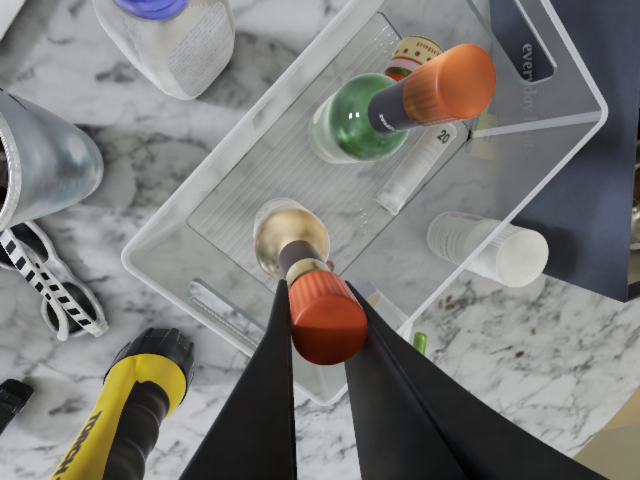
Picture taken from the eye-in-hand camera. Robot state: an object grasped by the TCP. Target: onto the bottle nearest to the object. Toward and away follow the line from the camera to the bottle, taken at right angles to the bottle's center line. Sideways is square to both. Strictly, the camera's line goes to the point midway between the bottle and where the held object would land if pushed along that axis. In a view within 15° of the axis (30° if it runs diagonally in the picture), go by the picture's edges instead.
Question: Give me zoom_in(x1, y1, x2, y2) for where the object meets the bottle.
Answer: zoom_in(250, 240, 370, 360)
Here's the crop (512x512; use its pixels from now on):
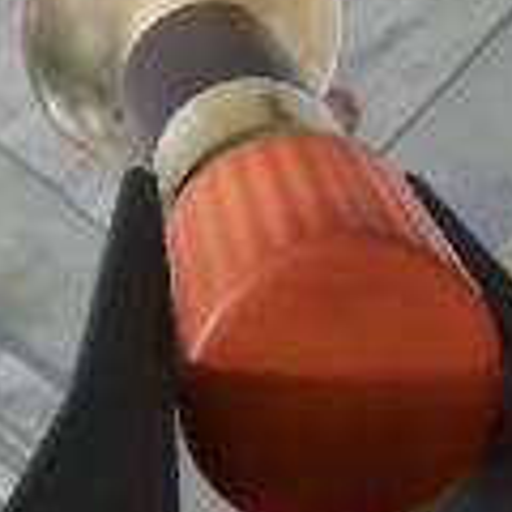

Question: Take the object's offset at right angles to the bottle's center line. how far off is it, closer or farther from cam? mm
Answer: closer, 2.2 mm

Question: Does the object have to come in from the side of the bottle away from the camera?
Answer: No

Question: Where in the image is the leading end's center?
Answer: (292, 262)

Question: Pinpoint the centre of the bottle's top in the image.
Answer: (275, 224)

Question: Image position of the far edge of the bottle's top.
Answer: (315, 313)

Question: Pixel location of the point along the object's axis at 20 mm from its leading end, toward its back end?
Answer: (342, 379)

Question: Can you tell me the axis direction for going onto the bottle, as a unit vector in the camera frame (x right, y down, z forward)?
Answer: [-0.19, -0.22, 0.96]

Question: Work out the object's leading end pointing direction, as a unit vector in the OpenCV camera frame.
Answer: [-0.18, -0.22, 0.96]

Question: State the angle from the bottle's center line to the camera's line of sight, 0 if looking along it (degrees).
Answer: 25°

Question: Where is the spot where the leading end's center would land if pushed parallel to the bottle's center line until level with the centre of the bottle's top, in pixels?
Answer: (266, 205)

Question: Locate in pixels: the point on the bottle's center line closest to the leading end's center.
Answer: (302, 284)

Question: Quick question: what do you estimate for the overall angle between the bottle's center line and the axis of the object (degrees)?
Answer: 1°
